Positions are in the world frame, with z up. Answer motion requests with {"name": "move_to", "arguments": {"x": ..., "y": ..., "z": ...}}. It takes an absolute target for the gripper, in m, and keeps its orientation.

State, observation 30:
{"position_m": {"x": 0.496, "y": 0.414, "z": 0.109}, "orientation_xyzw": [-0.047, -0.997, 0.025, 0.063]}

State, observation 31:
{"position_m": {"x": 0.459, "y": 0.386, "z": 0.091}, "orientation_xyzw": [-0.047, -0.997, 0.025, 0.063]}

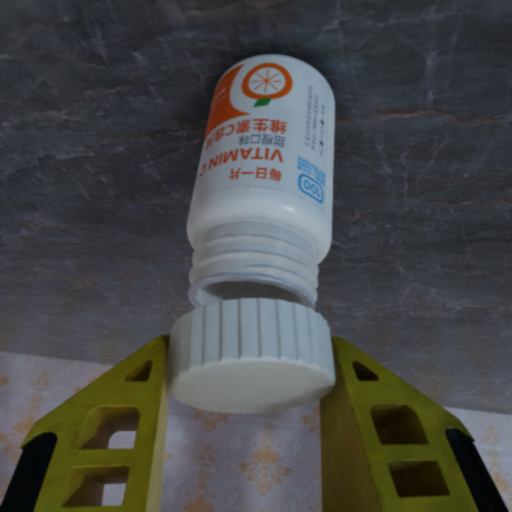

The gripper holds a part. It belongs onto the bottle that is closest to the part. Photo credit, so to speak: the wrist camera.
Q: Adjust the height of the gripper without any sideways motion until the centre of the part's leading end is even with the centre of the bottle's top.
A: {"name": "move_to", "arguments": {"x": 0.459, "y": 0.386, "z": 0.081}}
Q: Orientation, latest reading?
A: [-0.047, -0.997, 0.025, 0.063]
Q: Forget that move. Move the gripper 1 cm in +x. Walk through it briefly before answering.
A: Now at {"x": 0.459, "y": 0.386, "z": 0.091}
Move by {"x": 0.010, "y": 0.000, "z": 0.000}
x: 0.459 + 0.010 = 0.469
y: 0.386 + 0.000 = 0.386
z: 0.091 + 0.000 = 0.091
=> {"name": "move_to", "arguments": {"x": 0.469, "y": 0.386, "z": 0.091}}
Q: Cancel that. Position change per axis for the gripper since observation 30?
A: {"x": -0.037, "y": -0.028, "z": -0.018}
